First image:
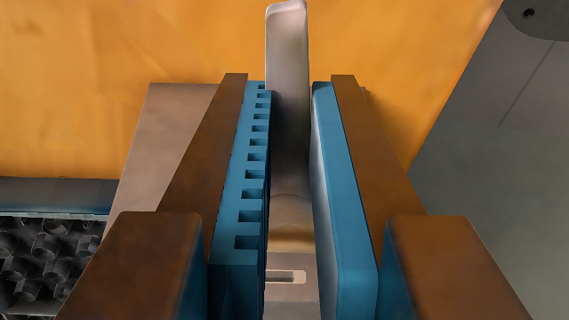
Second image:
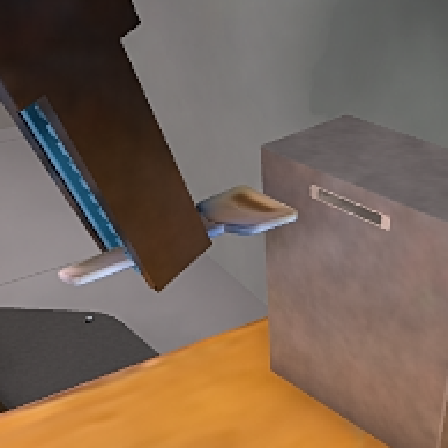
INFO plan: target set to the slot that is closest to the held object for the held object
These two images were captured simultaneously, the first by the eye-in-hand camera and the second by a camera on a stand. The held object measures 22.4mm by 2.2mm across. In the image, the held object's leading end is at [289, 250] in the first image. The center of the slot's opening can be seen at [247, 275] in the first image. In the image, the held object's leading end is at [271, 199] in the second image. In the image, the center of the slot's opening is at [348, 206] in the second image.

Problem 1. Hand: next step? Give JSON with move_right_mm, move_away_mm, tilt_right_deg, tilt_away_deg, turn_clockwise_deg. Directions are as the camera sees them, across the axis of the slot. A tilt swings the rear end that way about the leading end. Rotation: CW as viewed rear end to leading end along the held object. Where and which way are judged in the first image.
{"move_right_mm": -9.7, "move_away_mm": 5.4, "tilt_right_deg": 1, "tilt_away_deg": 2, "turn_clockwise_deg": 0}
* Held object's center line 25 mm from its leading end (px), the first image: [290, 175]
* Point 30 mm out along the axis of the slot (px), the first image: [241, 197]
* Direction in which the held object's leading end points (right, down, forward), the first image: [0.00, 0.66, 0.75]
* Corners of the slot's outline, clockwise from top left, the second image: [317, 188], [382, 215], [381, 226], [317, 198]
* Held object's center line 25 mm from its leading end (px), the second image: [194, 228]
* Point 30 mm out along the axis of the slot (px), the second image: [265, 245]
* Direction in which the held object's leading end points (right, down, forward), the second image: [0.69, -0.42, 0.59]
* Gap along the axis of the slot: 19 mm
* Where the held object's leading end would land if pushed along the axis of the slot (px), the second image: [322, 178]
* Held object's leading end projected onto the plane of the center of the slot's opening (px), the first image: [287, 294]
